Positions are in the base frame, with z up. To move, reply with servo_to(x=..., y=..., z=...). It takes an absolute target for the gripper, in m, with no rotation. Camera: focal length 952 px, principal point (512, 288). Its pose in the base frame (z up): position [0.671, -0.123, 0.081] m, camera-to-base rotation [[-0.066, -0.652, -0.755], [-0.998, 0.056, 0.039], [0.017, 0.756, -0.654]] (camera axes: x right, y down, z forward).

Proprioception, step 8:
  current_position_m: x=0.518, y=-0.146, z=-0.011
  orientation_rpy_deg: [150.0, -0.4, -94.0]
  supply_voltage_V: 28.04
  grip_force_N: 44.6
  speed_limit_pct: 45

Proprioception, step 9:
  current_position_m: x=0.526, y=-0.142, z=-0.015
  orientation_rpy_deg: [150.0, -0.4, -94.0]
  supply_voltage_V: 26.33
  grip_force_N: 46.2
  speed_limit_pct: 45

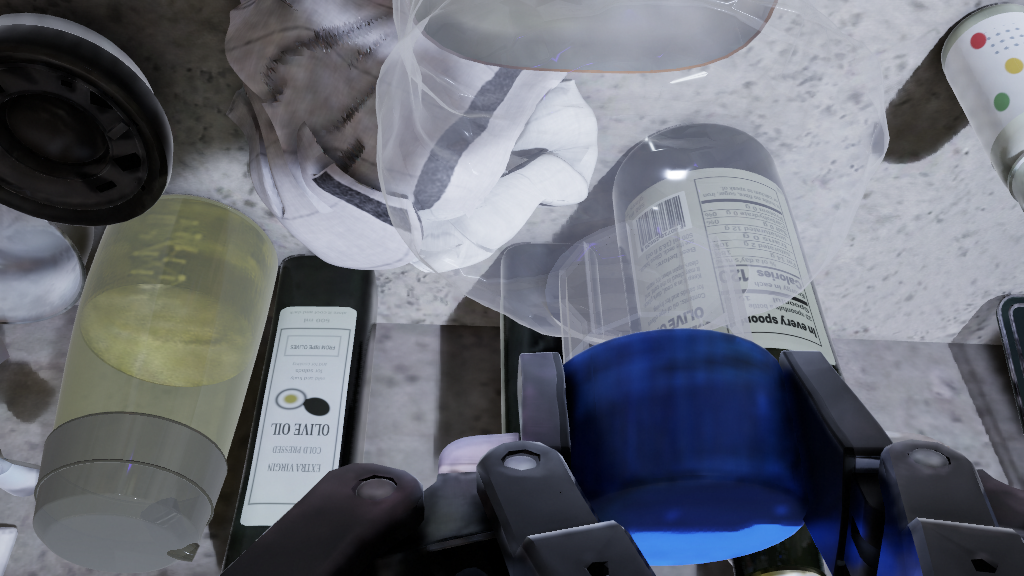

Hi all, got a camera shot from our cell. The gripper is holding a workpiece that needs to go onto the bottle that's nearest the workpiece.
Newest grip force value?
46.2 N

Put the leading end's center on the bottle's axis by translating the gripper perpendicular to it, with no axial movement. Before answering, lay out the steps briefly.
Now at x=0.526, y=-0.142, z=-0.015
Move by x=-0.005, y=0.000, z=0.000
x: 0.526 - 0.005 = 0.521
y: -0.142 + 0.000 = -0.142
z: -0.015 + 0.000 = -0.015
=> servo_to(x=0.521, y=-0.142, z=-0.015)

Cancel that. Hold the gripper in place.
servo_to(x=0.526, y=-0.142, z=-0.015)
